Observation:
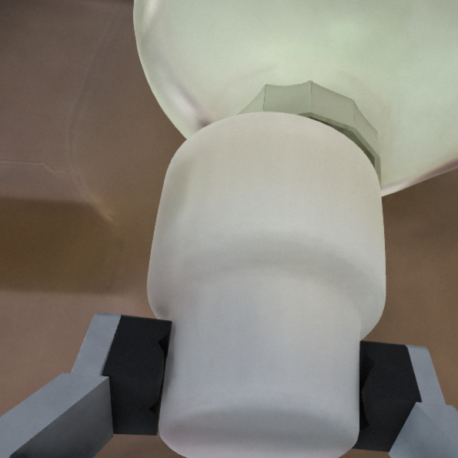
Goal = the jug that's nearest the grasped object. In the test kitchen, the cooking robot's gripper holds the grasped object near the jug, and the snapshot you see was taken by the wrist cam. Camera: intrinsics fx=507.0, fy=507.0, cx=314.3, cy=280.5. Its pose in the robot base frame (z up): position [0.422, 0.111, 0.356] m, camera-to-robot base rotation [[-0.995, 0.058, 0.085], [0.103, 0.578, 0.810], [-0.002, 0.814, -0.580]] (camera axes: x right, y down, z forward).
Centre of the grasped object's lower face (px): (274, 199)
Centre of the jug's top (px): (300, 182)
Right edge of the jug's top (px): (382, 186)
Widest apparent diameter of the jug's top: 165 px
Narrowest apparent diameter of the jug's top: 123 px
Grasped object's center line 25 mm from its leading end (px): (269, 272)
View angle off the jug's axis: 44°
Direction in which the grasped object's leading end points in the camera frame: [0.00, -0.80, 0.59]
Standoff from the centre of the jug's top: 19 mm
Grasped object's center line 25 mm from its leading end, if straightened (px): (269, 273)
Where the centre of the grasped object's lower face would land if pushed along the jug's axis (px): (277, 154)

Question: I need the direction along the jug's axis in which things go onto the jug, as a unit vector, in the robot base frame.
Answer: [0.00, 0.00, -1.00]

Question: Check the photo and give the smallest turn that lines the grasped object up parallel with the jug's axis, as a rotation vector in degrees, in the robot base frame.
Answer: [-1, 0, 0]

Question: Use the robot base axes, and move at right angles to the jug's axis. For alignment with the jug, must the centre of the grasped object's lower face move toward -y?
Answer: No

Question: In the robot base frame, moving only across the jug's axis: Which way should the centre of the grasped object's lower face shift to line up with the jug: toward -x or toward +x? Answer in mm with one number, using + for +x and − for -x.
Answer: -5

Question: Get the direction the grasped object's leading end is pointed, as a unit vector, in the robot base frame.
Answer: [0.01, 0.02, -1.00]

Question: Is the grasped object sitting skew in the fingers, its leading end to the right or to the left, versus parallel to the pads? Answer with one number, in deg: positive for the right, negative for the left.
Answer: 0

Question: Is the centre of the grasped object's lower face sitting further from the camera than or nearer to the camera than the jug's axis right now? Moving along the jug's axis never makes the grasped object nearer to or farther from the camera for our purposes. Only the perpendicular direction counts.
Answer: Nearer

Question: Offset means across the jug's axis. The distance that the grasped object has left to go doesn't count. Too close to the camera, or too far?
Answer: Too close.

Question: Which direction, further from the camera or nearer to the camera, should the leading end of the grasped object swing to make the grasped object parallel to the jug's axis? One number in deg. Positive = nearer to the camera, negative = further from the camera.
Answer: 1
